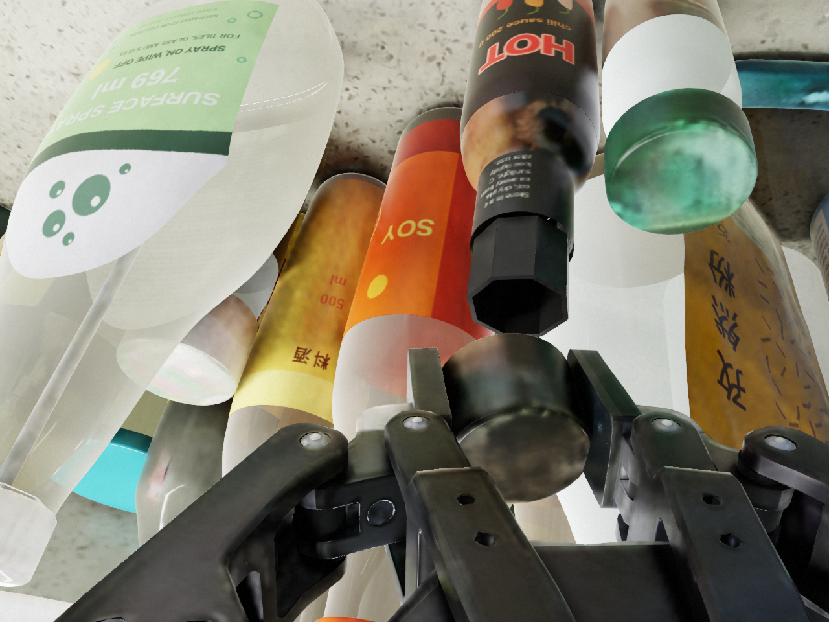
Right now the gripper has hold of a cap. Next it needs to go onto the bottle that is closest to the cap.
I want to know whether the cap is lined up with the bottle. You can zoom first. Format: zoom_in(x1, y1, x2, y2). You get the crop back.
zoom_in(300, 210, 650, 560)
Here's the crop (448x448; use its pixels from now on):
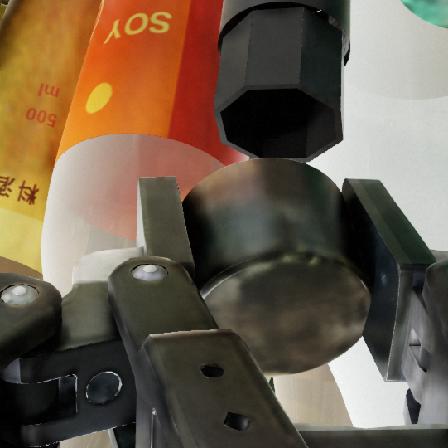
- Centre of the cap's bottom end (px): x=260, y=221
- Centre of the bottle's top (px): x=278, y=124
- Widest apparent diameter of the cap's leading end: 172 px
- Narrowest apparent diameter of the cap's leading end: 122 px
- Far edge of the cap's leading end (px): x=259, y=279
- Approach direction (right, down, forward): [0.15, -0.78, 0.60]
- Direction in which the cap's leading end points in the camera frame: [-0.03, -0.62, 0.78]
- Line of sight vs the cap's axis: 45°
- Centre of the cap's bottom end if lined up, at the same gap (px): x=271, y=219
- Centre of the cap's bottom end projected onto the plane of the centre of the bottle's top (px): x=267, y=127
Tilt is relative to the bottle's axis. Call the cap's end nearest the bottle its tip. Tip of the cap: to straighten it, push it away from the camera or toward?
Toward
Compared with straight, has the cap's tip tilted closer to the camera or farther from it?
Farther from the camera.
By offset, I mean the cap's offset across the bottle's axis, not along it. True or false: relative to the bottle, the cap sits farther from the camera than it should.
True
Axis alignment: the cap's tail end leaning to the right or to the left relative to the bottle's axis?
Right
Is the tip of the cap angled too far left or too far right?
Too far left
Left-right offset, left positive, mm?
2.2 mm
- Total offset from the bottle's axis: 2.5 mm
